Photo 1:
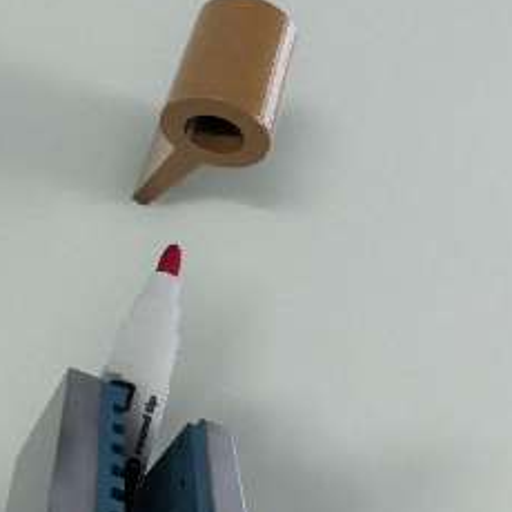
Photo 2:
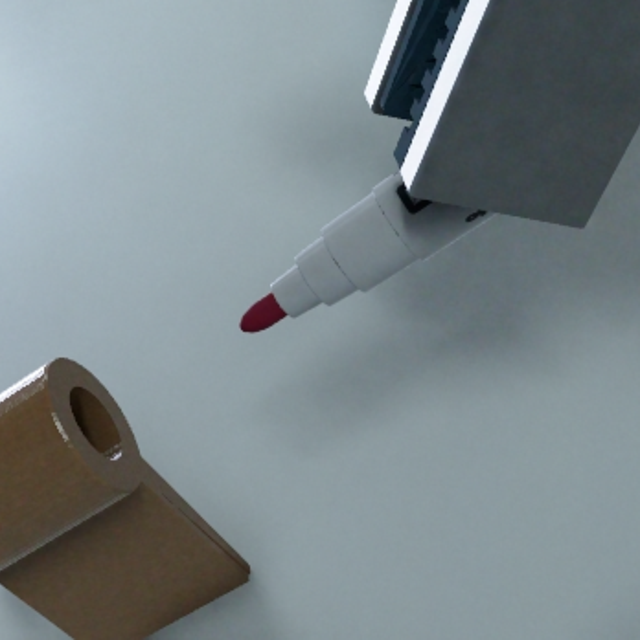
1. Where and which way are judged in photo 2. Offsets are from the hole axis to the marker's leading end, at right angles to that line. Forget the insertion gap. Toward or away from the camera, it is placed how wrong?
Too much toward the camera

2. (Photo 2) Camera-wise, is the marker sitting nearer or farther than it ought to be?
nearer
